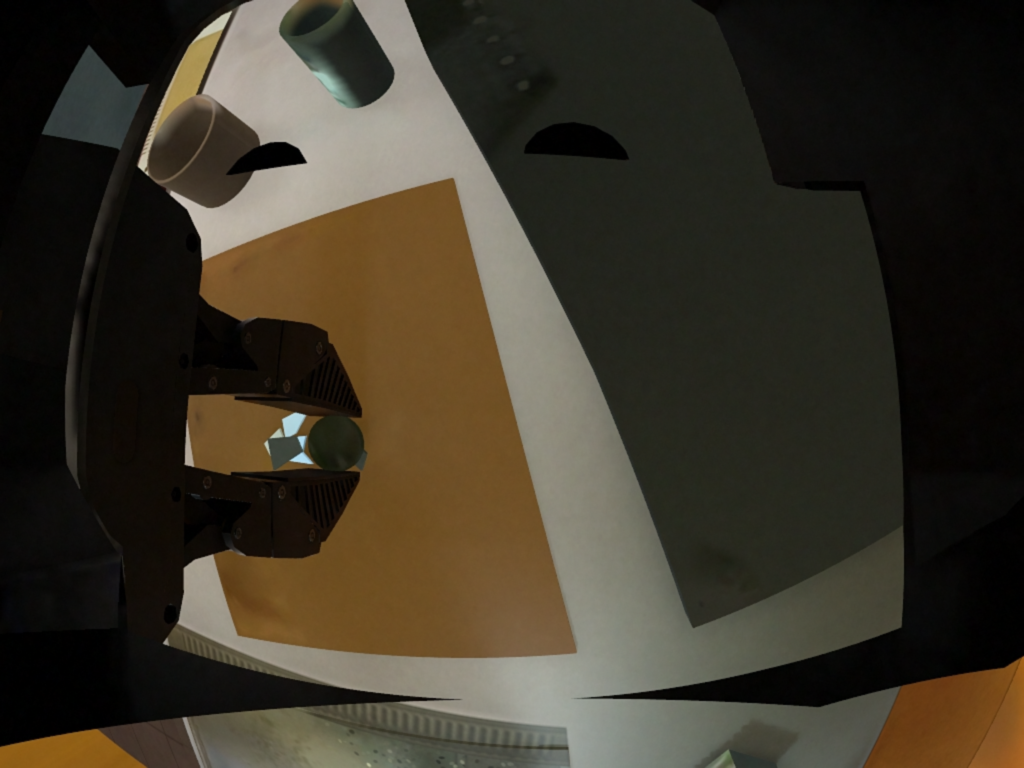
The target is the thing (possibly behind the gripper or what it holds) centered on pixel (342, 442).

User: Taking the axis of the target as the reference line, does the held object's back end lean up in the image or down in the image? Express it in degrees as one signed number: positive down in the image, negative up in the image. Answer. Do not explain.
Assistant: 2
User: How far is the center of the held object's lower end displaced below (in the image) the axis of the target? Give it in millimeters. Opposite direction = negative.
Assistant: -0.1
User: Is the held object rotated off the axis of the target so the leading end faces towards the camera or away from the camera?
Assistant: Away
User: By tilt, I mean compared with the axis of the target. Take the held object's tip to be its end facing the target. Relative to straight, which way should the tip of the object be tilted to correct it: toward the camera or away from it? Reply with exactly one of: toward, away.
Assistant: toward
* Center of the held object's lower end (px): (338, 442)
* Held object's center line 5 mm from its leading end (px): (334, 443)
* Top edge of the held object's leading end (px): (332, 415)
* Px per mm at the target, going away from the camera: 1.8
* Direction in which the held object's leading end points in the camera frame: [-0.06, 0.03, 1.00]
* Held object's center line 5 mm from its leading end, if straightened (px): (332, 443)
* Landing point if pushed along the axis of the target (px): (343, 441)
